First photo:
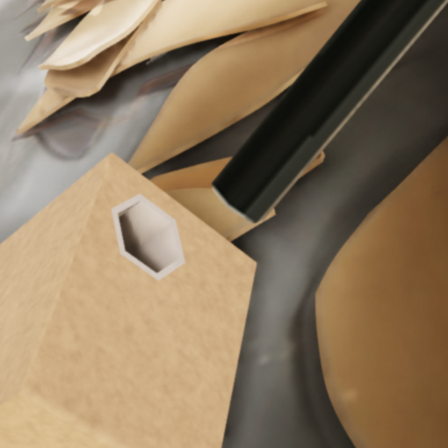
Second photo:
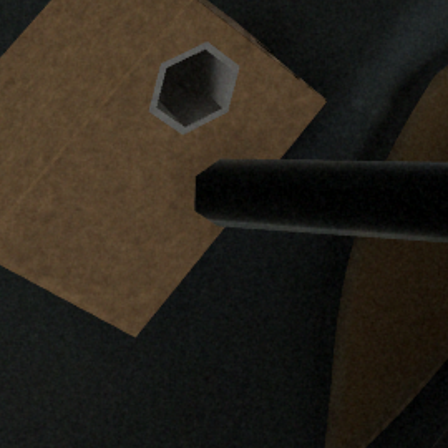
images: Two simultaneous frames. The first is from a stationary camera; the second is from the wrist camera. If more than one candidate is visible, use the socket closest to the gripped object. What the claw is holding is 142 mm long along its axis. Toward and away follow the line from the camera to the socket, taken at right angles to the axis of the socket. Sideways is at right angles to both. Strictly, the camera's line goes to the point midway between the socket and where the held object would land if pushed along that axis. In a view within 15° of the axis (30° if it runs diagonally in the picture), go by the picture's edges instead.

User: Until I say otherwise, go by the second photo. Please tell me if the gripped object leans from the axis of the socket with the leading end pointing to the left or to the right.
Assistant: Left

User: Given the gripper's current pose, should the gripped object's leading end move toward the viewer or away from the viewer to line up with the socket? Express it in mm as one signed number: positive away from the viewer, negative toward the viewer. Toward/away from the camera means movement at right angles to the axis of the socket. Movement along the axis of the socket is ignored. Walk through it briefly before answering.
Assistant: The second photo: leading end at [216, 192], socket at [195, 88]
The first photo: leading end at [235, 205], socket at [149, 236]
Let g be the gap along the axis, d the offset away from the second photo's camera, and s the offset to the right in the second photo
s ≈ -7.7 mm
In the second photo it looks 12.1 mm out along the axis: 0.54 g + 0.84 d + 0.03 s = 12.1
In the first photo it looks 11.6 mm out along the axis: 0.76 g + 0.19 d + 0.62 s = 11.6
Solving: g = 21.3 mm, d = 1.0 mm
Final answer: -1.0

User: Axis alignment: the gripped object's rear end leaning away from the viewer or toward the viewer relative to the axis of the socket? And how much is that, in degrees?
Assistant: Toward, 8°

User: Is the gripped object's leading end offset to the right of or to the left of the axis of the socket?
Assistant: Left
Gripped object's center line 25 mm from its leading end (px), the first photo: [357, 58]
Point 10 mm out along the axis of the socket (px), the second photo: [222, 114]
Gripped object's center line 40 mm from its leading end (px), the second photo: [417, 200]
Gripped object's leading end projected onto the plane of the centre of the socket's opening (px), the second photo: [159, 129]
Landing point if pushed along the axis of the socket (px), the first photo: [136, 273]

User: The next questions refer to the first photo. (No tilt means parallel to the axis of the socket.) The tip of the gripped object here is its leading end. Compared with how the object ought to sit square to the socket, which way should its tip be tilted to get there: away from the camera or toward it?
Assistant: Away from the camera

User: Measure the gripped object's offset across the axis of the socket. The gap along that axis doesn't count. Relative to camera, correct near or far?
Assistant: Far

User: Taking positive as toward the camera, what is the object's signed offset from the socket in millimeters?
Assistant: +7.0 mm
